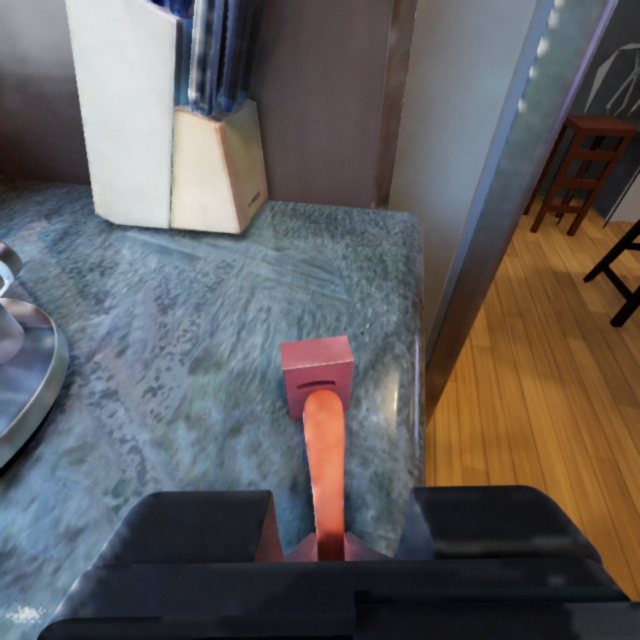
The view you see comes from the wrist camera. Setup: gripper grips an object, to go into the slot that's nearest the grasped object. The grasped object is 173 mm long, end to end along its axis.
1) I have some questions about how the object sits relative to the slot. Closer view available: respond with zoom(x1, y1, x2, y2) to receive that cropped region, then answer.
zoom(200, 300, 450, 550)
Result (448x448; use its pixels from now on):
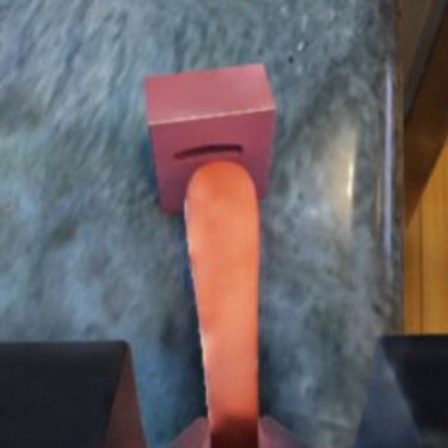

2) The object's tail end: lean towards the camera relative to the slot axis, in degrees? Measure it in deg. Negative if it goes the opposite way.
-6

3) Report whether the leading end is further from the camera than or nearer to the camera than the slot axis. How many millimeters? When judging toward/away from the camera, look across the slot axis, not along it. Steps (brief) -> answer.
Leading end at [219, 163], slot at [207, 152]
Gap along the axis ≈ 0.4 mm
Pushed straight in, it lands at [219, 162]
Its miss has a component of 12.0 px further from the camera
Scale that way ≈ 1.78 px/mm
Offset = 12.0 / 1.78 = 6.7 mm
Final answer: Further, 6.7 mm

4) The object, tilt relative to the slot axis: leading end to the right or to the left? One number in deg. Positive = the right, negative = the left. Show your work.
Leading end at [219, 163]
50 mm back along its center line: [231, 333]
If it were straight, that would be at [249, 324]
The difference has a component of 19.7 px to the left
At about 3.78 px/mm, that's 19.7 / 3.78 = 5.2 mm
Its tail end leans asin(5.2 / 50) = 6° that way, so its leading end points to the right
Final answer: 6

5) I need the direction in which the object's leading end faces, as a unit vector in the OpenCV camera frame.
[-0.06, -0.76, 0.64]
